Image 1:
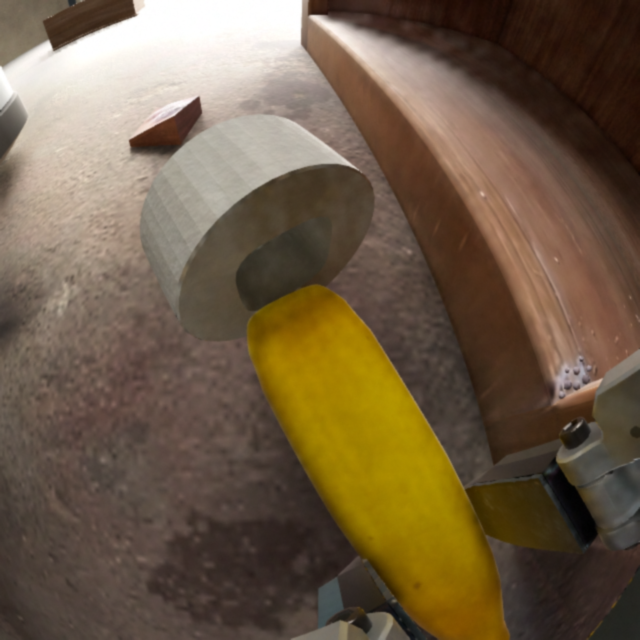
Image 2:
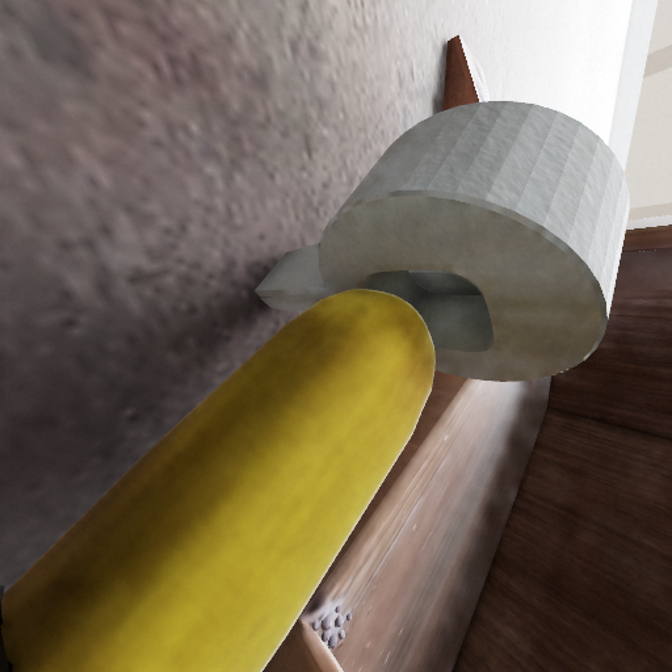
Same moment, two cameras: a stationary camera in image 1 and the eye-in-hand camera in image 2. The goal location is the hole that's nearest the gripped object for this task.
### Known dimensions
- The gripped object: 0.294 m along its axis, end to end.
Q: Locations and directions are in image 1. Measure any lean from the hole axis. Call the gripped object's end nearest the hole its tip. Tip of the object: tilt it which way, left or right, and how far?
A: 8° to the left

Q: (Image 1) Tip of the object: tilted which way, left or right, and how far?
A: 8° to the right

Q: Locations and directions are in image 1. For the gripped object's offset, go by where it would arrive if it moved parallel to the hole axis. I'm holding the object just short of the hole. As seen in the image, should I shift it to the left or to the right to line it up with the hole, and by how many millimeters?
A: To the right, 8 mm

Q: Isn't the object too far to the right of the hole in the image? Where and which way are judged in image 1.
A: No

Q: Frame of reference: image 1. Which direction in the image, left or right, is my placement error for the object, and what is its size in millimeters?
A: Left, 8 mm

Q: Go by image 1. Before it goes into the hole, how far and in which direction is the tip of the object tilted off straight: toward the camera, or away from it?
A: 5° toward the camera
